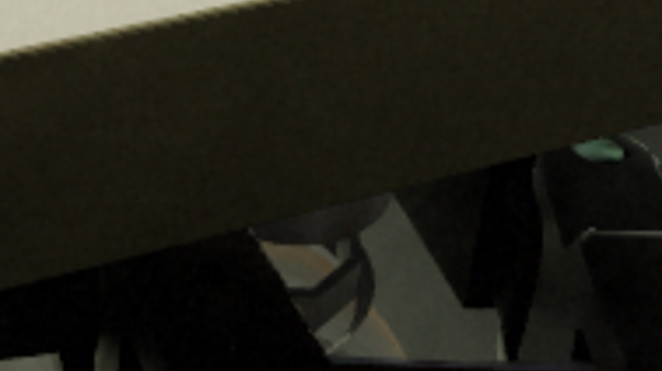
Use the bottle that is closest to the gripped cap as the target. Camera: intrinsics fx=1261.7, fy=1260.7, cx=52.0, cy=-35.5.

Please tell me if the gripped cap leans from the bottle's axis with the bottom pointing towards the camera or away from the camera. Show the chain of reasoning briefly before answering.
Bottom at [283, 167]
10 mm back along its center line: [291, 107]
If it were straight, that would be at [292, 111]
The difference has a component of 3.8 px away from the camera
At about 5.61 px/mm, that's 3.8 / 5.61 = 0.7 mm
Its back end leans asin(0.7 / 10) = 4° that way, so its bottom points towards the camera
=> Towards
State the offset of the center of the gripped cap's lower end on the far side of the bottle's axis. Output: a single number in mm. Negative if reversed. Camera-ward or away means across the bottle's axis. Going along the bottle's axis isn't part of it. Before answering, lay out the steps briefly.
Bottom at [283, 167], bottle at [275, 229]
Gap along the axis ≈ 6.0 mm
Pushed straight on, it lands at [278, 198]
Its miss has a component of 30.3 px away from the camera
Scale that way ≈ 5.84 px/mm
Offset = 30.3 / 5.84 = 5.2 mm
=> 5.2
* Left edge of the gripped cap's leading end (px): [176, 147]
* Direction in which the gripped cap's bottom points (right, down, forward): [0.00, 0.83, 0.56]
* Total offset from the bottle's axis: 5.2 mm
